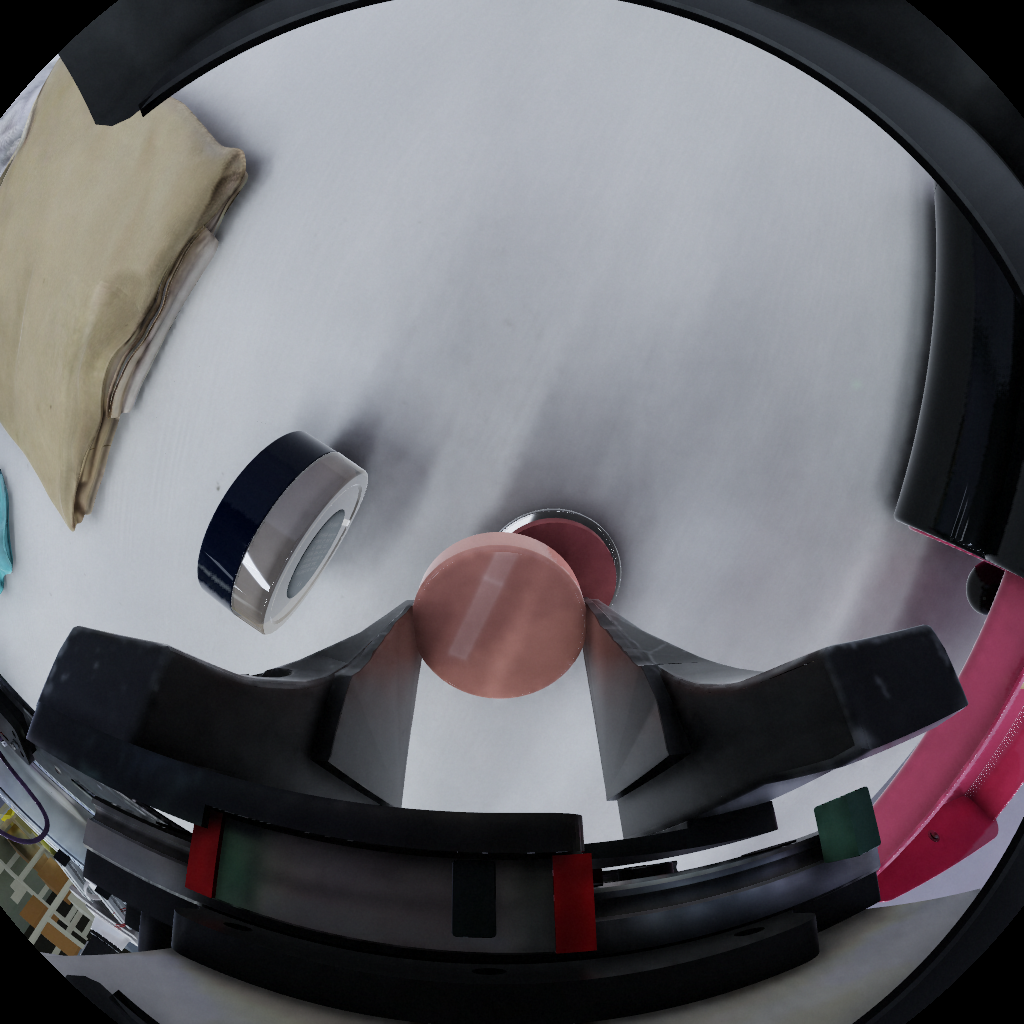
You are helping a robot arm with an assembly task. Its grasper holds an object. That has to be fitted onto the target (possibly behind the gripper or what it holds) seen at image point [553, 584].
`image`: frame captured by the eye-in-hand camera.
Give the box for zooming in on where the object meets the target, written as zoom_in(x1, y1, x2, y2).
zoom_in(270, 370, 690, 790)
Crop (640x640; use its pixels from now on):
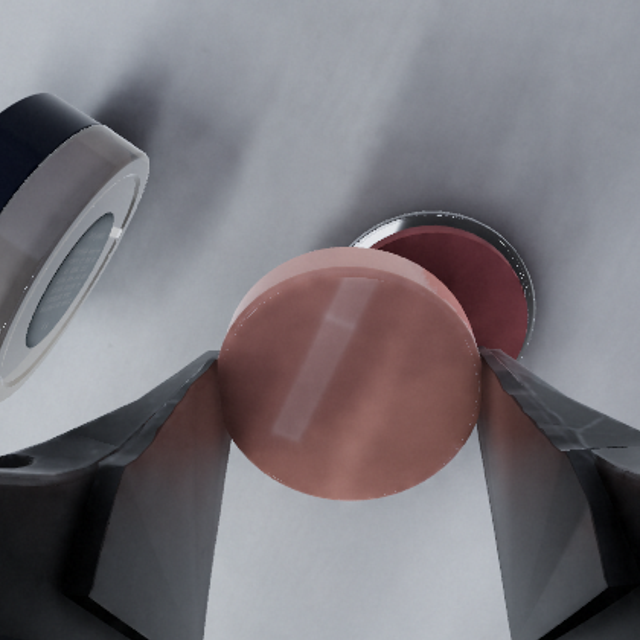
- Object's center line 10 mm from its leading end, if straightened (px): x=348, y=389
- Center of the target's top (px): x=431, y=327

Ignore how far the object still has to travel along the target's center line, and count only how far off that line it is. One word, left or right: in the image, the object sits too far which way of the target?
left

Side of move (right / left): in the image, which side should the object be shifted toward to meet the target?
Right
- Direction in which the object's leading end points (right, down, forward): [-0.01, -0.25, 0.97]
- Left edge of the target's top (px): x=332, y=335
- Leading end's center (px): x=349, y=367
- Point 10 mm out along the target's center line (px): x=435, y=344
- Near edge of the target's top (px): x=425, y=231
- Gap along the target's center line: 18 mm
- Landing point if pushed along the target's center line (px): x=351, y=333
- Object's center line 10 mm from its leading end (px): x=349, y=389
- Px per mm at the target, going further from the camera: 3.7
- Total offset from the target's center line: 20 mm
